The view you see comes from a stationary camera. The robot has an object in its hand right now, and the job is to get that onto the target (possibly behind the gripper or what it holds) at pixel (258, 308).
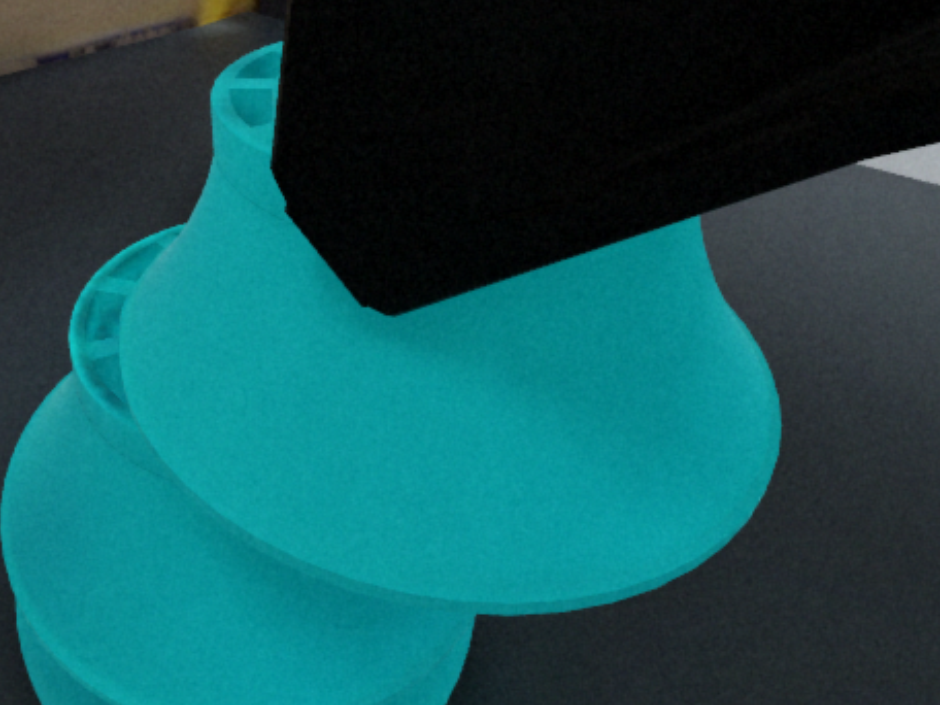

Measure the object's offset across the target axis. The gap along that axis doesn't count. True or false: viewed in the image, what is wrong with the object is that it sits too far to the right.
True
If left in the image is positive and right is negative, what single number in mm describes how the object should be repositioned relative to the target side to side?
+18.2 mm
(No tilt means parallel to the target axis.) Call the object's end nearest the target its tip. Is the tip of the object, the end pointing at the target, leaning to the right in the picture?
Yes
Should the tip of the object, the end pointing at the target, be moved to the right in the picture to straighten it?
No
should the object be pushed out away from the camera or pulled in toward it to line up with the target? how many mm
pushed out away from the camera, 3.4 mm
